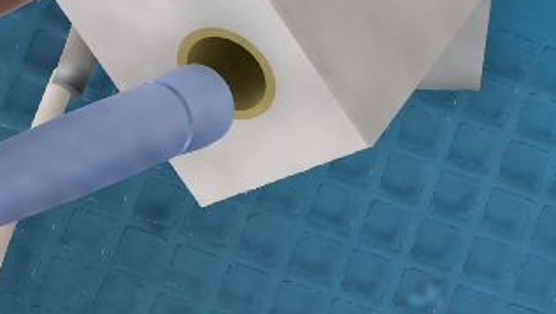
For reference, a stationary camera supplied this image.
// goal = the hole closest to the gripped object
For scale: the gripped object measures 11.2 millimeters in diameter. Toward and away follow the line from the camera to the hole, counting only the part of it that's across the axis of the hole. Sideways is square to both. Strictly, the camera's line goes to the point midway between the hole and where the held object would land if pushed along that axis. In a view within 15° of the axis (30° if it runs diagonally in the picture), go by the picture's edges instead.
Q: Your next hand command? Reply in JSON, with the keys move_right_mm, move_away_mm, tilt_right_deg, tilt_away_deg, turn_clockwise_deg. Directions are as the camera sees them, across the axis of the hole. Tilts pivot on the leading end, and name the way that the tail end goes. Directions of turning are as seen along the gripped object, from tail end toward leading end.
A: {"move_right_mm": -0.2, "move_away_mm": -0.1, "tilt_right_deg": 17, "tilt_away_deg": 11, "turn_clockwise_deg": 0}
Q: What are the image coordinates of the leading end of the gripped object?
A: (205, 101)
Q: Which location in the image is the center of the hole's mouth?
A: (226, 73)
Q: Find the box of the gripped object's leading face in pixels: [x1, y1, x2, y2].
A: [171, 61, 239, 141]
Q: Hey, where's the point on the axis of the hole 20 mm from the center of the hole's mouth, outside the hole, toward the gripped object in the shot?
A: (157, 156)
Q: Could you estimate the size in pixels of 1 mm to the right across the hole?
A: 7.5
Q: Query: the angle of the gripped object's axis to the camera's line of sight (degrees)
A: 37.0
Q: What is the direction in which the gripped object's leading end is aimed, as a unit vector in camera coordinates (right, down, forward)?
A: [0.48, -0.24, 0.84]
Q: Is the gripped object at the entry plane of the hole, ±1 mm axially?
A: no
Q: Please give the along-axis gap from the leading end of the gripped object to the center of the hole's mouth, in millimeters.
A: 7
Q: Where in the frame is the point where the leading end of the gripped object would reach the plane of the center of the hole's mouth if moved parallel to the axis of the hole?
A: (226, 75)
